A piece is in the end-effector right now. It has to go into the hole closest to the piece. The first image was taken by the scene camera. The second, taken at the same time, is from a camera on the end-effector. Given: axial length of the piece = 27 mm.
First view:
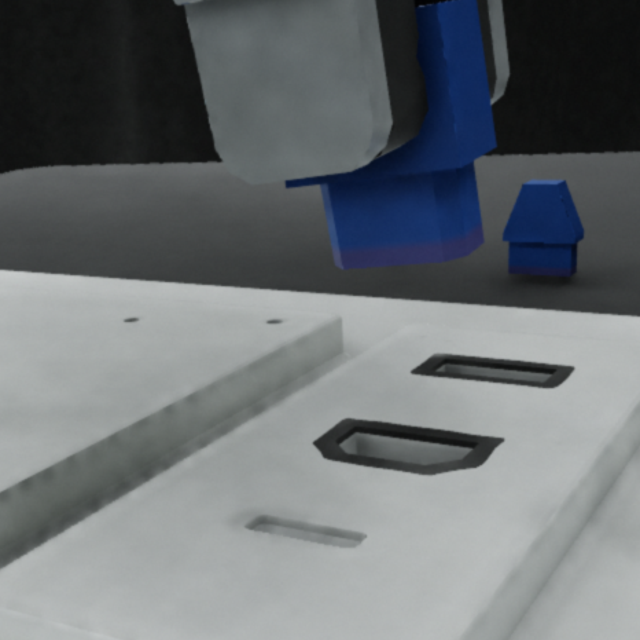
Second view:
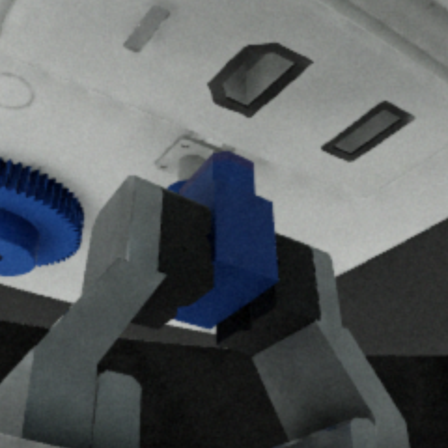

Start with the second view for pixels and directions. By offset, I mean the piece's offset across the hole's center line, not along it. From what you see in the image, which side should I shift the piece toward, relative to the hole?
The right
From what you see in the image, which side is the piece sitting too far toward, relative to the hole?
The left
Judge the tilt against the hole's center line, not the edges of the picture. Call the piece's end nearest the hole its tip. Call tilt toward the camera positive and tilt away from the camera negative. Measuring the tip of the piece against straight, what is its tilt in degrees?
-8°
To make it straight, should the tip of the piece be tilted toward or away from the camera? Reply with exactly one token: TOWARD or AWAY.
TOWARD
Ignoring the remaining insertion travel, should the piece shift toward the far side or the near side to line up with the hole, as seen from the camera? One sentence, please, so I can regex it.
It should shift toward the far side.
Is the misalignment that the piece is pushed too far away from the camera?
No
